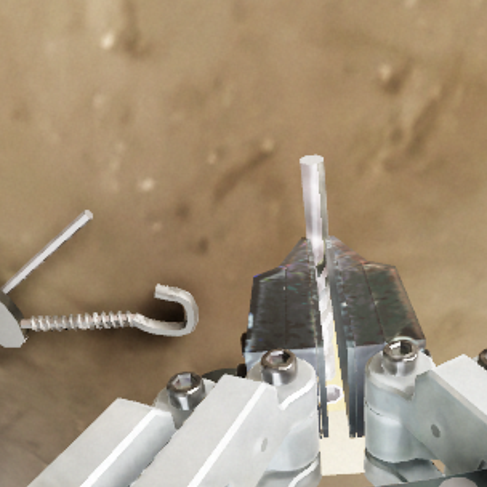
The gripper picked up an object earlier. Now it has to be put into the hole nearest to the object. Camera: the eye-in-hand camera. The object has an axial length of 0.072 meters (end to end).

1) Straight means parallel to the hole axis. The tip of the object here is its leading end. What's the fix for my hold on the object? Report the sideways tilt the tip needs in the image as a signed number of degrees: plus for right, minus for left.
6°

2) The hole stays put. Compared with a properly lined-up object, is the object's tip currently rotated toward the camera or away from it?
The tip is rotated 3° away from the camera.

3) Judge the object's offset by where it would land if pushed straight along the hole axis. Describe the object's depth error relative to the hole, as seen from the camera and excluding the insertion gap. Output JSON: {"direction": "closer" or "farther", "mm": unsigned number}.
{"direction": "closer", "mm": 2}
